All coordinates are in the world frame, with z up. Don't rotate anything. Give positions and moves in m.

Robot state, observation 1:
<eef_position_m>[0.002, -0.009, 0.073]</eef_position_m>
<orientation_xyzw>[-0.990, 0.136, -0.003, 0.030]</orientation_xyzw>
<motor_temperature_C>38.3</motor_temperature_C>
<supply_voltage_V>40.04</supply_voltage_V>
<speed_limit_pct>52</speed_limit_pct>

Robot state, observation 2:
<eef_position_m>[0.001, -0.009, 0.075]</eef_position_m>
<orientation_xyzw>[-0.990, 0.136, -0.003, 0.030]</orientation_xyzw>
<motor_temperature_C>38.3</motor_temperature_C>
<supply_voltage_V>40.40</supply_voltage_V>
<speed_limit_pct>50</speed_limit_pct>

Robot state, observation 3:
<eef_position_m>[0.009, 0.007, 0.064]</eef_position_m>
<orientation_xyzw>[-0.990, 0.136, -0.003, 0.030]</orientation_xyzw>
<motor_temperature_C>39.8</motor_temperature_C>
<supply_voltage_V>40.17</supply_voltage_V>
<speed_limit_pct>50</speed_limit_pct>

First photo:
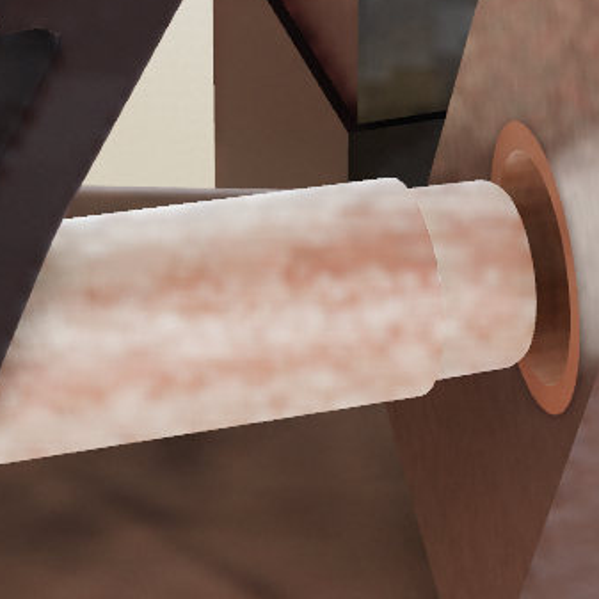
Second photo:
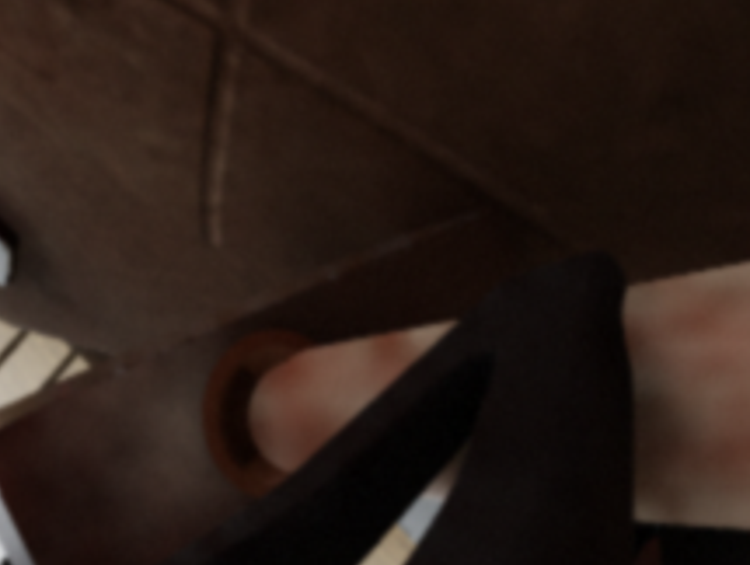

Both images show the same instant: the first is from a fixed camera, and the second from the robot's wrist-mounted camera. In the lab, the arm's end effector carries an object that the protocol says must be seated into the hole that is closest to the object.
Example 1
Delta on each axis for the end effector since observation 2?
[0.008, 0.016, -0.011]

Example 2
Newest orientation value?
[-0.990, 0.136, -0.003, 0.030]
